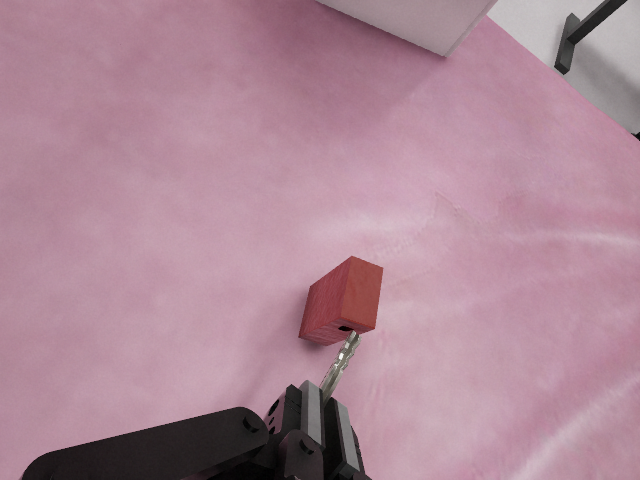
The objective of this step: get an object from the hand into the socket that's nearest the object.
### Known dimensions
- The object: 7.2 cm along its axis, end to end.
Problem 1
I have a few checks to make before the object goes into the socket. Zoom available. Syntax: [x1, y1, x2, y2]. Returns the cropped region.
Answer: [290, 300, 400, 410]
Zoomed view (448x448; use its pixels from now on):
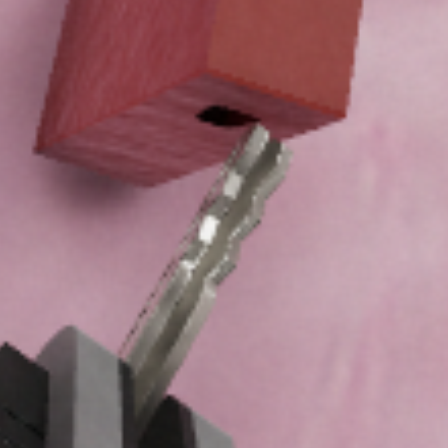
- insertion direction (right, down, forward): [0.20, -0.86, 0.47]
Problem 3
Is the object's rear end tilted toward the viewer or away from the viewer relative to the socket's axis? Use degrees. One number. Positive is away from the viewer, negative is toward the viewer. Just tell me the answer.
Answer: 0
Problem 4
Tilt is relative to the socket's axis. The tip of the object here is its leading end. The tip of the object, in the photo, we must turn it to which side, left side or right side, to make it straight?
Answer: left
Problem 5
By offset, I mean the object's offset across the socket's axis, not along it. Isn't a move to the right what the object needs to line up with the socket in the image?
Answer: No
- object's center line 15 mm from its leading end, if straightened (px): (245, 280)
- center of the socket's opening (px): (224, 117)
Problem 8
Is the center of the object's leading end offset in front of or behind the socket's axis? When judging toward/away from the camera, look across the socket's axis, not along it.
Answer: in front
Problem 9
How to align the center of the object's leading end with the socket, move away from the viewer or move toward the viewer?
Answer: away
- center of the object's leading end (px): (268, 134)
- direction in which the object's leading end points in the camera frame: [0.51, -0.76, 0.41]
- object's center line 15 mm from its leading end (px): (197, 262)
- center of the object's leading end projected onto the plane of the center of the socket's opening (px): (272, 109)
